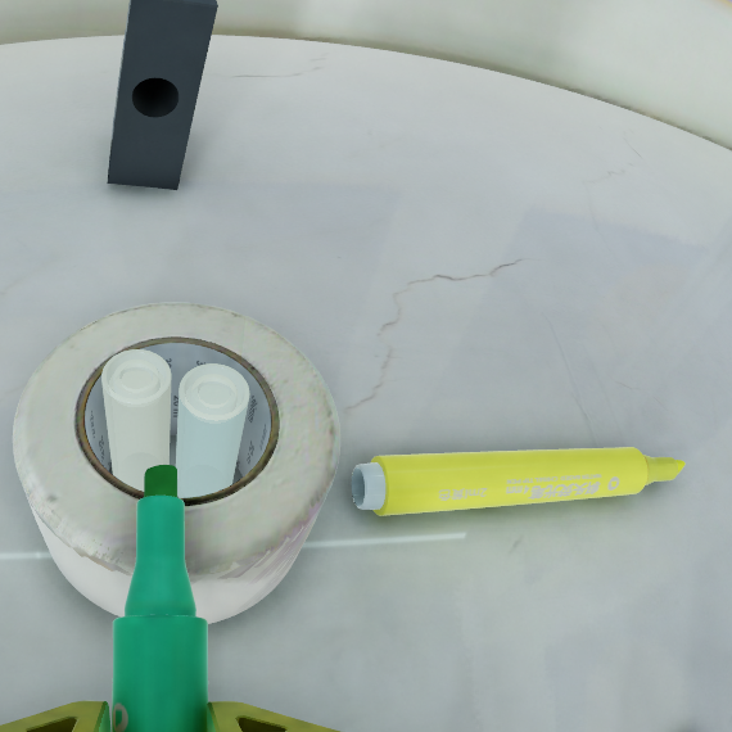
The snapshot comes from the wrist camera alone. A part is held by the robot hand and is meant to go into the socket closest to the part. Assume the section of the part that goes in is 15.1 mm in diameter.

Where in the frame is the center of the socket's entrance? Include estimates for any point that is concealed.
(155, 97)

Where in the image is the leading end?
(161, 465)

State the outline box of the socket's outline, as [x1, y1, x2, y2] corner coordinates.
[132, 77, 178, 117]

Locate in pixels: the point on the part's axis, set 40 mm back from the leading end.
(160, 706)

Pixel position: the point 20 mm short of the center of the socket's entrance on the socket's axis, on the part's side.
(155, 123)

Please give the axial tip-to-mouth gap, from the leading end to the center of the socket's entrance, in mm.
157.1 mm

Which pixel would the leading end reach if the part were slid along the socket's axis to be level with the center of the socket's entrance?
(154, 70)

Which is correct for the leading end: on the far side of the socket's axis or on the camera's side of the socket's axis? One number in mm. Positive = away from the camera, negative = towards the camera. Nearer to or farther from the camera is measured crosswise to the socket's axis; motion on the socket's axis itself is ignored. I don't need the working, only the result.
-11.1

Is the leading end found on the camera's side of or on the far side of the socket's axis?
Camera's side

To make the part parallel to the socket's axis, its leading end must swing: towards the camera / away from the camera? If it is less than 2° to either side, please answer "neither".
Away
